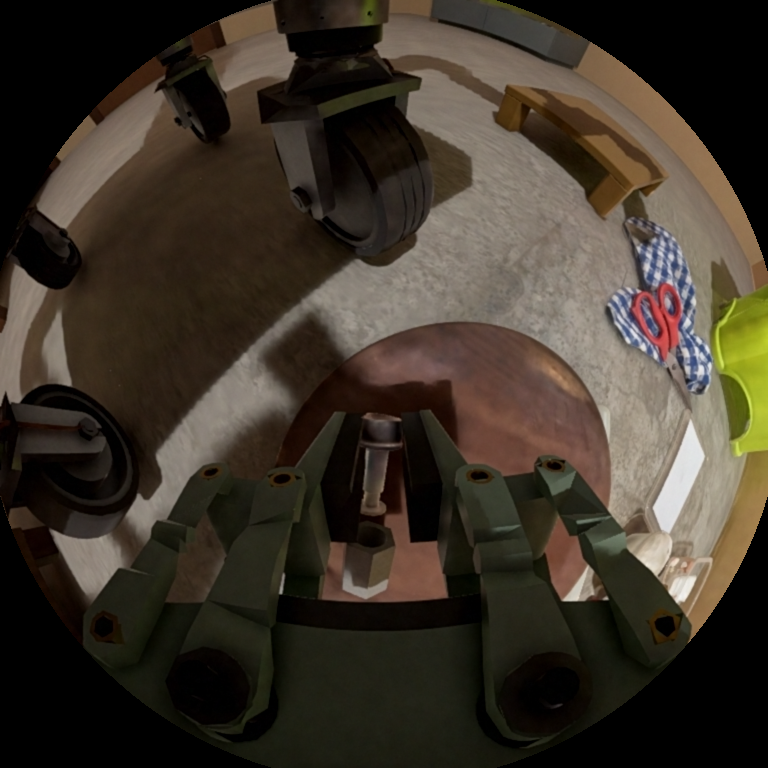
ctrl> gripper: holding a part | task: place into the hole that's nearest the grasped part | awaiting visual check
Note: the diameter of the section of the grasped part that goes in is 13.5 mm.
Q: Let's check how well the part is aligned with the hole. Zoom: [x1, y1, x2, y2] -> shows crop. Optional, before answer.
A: [240, 340, 450, 550]
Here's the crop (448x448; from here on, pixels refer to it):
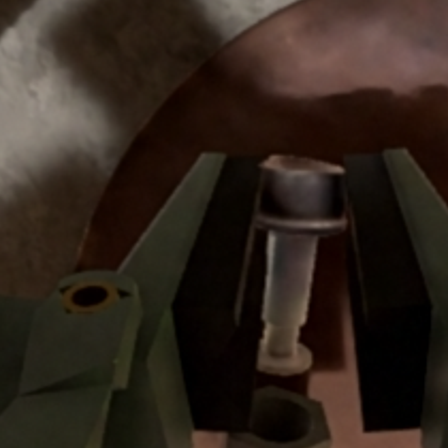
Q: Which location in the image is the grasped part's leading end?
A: (278, 361)
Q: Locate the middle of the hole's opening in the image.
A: (277, 419)
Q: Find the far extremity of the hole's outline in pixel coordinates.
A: (280, 397)
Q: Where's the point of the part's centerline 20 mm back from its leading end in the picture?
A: (288, 273)
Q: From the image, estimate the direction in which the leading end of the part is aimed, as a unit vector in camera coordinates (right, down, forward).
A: [-0.12, 0.99, 0.05]
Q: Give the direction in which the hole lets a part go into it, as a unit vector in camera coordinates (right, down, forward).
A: [-0.13, 0.98, 0.15]
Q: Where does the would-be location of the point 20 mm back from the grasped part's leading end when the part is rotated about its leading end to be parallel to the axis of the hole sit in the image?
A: (289, 278)
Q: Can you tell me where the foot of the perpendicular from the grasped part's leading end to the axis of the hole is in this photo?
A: (283, 375)
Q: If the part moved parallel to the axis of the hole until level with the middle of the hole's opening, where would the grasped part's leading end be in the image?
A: (272, 403)
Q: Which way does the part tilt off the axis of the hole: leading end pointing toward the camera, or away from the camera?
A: Toward
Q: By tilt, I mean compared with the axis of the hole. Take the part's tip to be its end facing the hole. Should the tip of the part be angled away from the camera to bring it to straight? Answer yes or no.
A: yes
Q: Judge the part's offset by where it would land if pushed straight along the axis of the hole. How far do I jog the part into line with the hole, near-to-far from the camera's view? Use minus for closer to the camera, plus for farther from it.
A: -5.0 mm
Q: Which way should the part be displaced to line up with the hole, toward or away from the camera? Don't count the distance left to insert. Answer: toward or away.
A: toward
